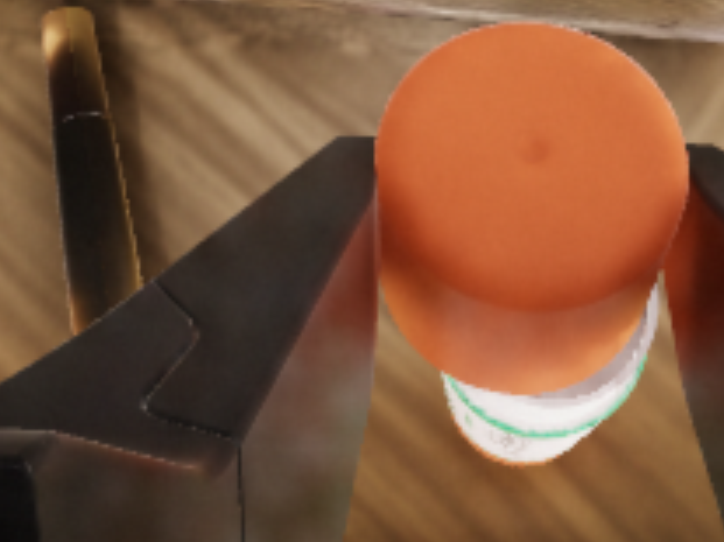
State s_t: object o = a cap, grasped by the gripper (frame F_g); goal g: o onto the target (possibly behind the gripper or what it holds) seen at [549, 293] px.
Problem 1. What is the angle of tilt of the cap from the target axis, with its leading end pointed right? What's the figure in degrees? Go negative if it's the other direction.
-2
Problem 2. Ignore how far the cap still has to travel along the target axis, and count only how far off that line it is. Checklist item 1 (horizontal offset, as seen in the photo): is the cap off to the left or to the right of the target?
Left
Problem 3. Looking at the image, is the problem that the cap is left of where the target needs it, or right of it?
It's left of it.
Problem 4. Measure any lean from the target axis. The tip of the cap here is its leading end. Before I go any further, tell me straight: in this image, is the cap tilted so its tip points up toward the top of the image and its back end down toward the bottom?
No
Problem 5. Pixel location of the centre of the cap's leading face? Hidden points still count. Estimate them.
(513, 257)
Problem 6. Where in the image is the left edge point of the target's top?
(440, 294)
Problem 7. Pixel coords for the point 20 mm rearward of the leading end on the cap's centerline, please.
(529, 165)
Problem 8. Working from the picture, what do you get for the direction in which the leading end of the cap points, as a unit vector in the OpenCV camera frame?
[0.01, 0.58, 0.81]
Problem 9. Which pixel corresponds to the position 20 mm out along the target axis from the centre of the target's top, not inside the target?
(561, 256)
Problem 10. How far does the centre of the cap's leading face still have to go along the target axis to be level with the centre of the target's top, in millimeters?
Hard to tell when looking along the axis: probably 10 to 24 mm. A look from the side would settle it.
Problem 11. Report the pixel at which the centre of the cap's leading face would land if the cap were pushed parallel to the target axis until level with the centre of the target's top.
(509, 285)
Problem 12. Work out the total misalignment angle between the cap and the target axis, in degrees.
11°
